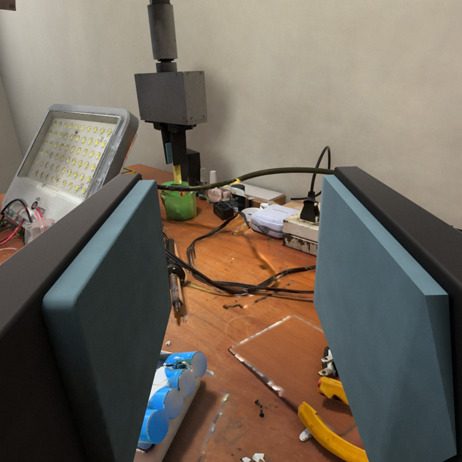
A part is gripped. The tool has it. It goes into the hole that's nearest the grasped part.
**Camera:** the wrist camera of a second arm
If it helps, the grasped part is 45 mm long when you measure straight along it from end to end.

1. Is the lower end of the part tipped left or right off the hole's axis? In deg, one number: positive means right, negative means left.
1
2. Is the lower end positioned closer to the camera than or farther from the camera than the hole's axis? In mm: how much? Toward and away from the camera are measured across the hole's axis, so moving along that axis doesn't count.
Hard to tell from this view: somewhere between 12 mm closer and 16 mm farther. A closer look or another angle would help.
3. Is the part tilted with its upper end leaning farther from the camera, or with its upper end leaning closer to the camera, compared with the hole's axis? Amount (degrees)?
Can't tell exactly from this view: somewhere between 16° closer and 18° farther. A closer look or another angle would help.
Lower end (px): (178, 183)
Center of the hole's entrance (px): (174, 184)
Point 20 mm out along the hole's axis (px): (173, 174)
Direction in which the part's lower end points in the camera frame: [0.04, 0.91, 0.41]
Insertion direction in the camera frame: [0.03, 0.91, 0.41]
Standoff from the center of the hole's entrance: 1 mm
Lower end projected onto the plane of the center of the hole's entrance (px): (178, 184)
